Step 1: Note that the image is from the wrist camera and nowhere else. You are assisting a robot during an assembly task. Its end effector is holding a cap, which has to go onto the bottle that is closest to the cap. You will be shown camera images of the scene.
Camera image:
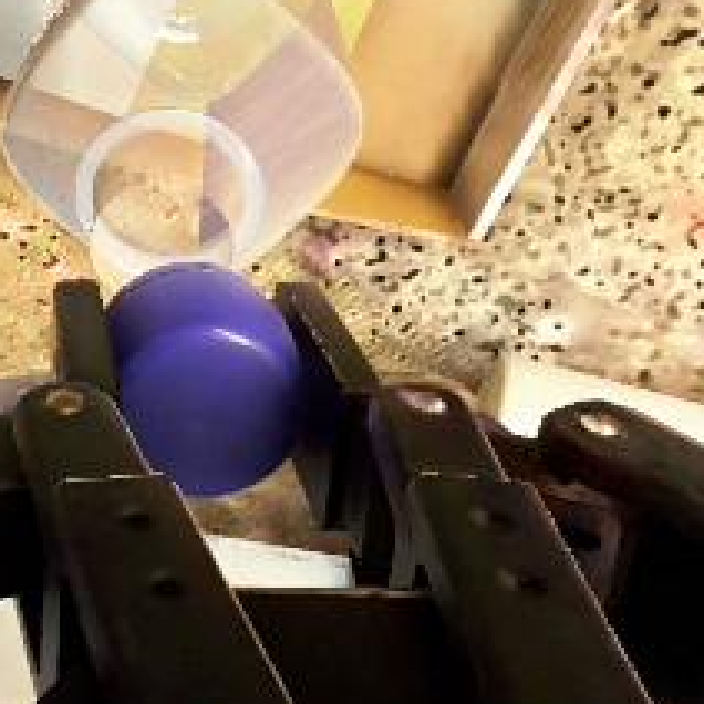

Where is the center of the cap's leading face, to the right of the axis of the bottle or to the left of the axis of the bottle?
right

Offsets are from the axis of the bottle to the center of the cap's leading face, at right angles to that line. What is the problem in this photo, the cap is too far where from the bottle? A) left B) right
B

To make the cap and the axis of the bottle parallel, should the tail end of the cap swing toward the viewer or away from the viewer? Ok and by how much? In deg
5 degrees away

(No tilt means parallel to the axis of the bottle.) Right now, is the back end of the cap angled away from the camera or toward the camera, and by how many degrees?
Toward the camera, 5 degrees

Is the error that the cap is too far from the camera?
Yes

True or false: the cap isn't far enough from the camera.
False

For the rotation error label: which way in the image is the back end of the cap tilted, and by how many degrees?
Right, 10°

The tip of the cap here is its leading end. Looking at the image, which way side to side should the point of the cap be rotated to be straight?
Right
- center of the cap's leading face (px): [185, 342]
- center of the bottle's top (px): [161, 248]
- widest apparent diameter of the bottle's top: 145 px
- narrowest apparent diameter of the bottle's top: 125 px
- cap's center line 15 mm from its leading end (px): [200, 393]
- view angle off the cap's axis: 30 degrees
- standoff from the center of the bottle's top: 8.4 mm
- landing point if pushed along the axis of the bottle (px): [187, 314]
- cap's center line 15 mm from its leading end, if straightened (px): [181, 400]
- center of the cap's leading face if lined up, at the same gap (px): [158, 275]
